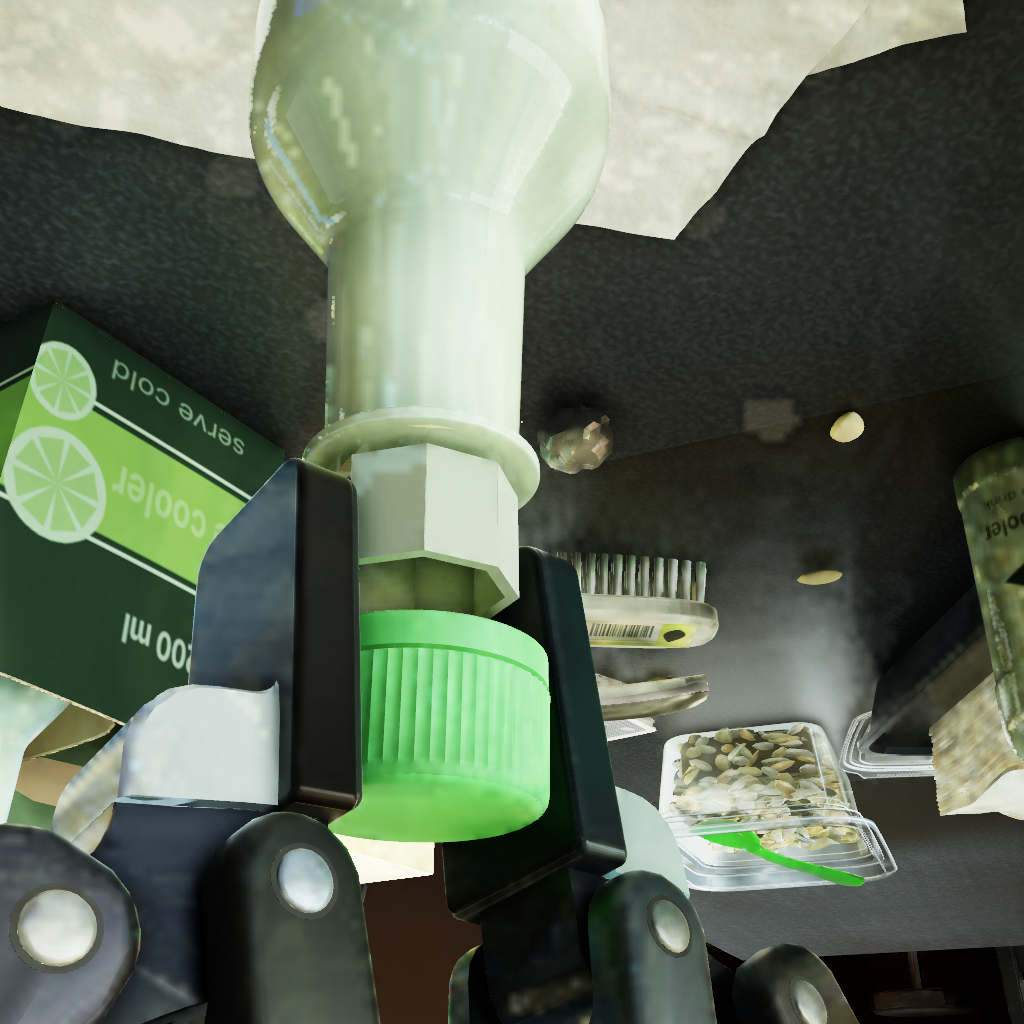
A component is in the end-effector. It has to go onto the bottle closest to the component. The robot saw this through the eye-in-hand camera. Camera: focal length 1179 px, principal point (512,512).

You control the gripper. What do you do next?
It's lined up and straight, so push it straight on.
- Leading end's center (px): (420,660)
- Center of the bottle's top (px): (419,594)
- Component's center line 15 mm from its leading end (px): (414,806)
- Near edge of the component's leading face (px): (422,608)
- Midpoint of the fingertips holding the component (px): (387,562)
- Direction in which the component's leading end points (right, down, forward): [0.00, -0.88, 0.48]
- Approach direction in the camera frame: [0.00, -0.88, 0.47]
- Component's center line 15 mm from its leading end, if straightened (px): (414,807)
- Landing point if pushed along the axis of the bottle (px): (422,596)
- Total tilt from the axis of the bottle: 1°
